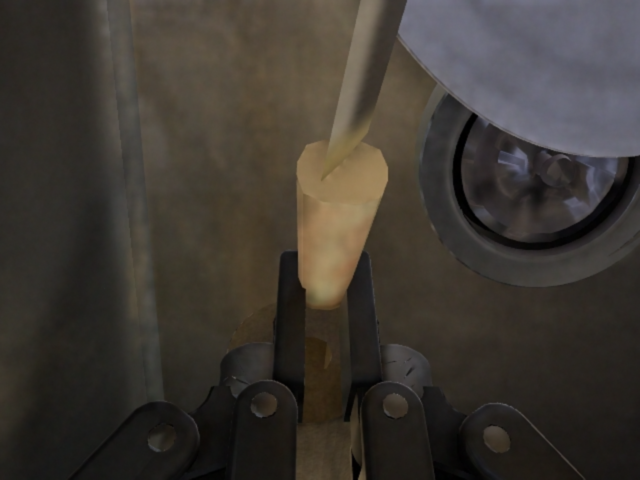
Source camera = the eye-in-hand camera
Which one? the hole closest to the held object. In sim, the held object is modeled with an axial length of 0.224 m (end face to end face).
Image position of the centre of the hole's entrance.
(304, 353)
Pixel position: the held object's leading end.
(322, 291)
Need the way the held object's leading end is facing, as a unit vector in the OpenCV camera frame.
[-0.06, 0.33, 0.94]
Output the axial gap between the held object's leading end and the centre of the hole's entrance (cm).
1.78 cm
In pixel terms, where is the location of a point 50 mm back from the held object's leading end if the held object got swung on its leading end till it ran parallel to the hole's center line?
(337, 124)
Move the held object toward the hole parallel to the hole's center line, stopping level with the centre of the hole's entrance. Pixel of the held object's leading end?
(318, 333)
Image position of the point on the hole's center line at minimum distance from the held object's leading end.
(307, 311)
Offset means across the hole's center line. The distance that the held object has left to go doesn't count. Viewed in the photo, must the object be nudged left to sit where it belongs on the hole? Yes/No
Yes
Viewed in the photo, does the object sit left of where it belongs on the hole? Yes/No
No
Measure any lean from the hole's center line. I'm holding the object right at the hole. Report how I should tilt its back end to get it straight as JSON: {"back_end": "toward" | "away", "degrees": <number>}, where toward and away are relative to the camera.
{"back_end": "away", "degrees": 31}
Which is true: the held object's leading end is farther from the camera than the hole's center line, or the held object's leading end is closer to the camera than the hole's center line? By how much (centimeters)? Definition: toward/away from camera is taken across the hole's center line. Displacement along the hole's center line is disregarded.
farther, 0.76 cm
